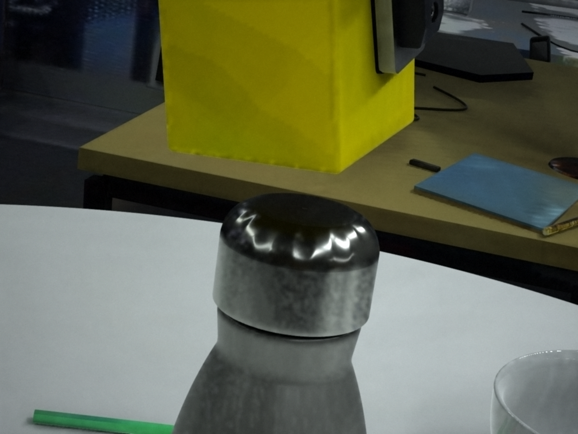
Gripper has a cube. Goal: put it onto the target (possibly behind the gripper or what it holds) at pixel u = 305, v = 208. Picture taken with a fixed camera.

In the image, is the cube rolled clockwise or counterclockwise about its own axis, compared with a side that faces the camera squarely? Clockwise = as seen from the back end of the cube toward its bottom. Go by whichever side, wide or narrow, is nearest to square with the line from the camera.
clockwise
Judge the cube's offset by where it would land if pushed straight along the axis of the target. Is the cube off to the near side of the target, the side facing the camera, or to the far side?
far
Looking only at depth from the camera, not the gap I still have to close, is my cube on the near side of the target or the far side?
It's on the far side.
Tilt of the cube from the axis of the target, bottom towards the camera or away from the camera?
away
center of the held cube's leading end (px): [294, 137]
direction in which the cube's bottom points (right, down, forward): [0.03, 0.93, 0.36]
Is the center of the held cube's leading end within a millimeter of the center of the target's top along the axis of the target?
no
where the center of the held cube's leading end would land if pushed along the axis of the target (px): [286, 197]
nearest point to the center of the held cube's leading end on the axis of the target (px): [314, 146]
